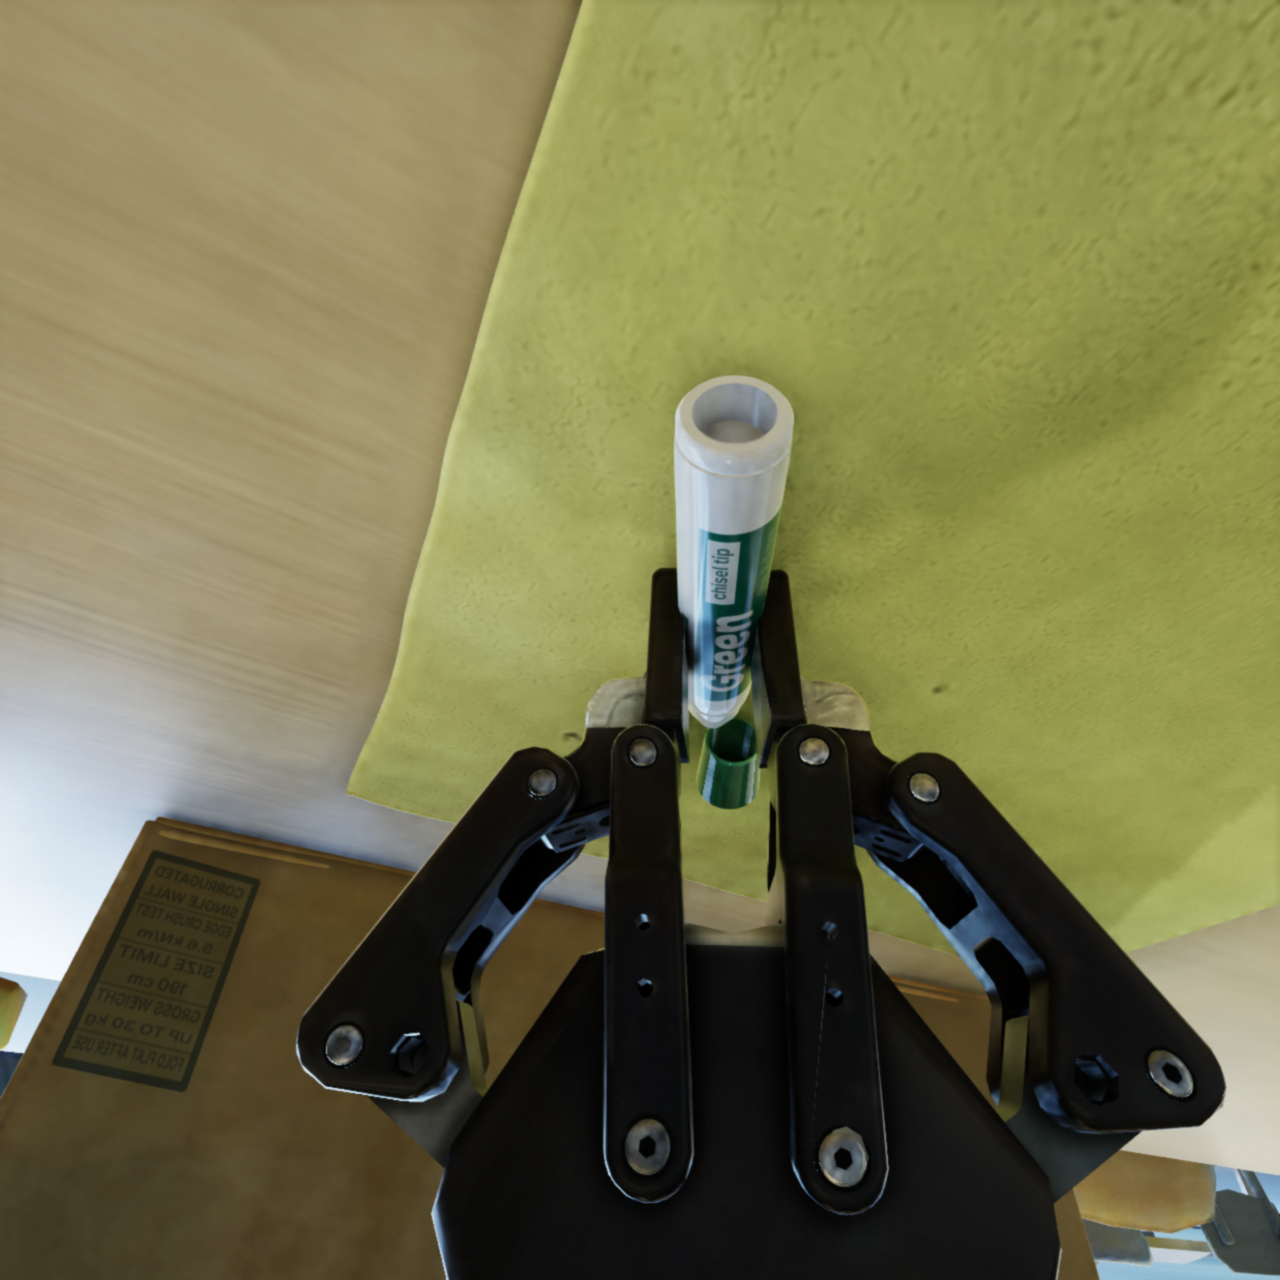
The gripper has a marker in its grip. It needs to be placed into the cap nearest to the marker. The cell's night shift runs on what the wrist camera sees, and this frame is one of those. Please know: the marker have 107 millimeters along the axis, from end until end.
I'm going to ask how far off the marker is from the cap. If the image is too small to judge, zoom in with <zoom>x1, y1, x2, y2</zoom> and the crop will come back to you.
<zoom>570, 530, 830, 790</zoom>
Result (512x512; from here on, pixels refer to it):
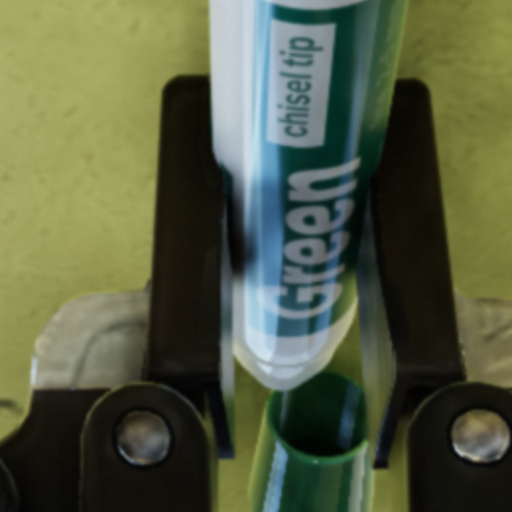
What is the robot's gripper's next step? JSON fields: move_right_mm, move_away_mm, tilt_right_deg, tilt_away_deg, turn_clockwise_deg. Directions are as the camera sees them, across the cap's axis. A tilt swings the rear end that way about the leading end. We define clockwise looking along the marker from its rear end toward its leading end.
{"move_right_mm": 6.4, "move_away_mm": -1.5, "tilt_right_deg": 0, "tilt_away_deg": 12, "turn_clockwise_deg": 0}
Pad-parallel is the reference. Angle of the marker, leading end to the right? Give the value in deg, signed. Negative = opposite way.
0
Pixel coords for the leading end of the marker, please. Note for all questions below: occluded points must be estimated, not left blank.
(280, 364)
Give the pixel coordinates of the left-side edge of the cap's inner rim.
(269, 406)
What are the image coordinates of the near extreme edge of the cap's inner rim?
(316, 456)
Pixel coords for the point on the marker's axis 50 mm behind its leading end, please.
(294, 175)
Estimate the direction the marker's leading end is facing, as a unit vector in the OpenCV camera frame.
[0.06, 0.50, 0.86]
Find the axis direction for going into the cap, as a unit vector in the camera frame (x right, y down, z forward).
[0.02, 0.67, 0.74]
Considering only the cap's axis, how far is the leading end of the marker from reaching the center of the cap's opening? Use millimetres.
8.5 mm
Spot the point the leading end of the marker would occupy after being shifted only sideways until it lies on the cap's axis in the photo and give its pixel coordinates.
(325, 378)
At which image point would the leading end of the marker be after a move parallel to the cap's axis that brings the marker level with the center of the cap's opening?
(277, 399)
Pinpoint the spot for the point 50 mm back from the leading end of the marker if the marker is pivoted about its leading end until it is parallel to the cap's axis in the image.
(304, 104)
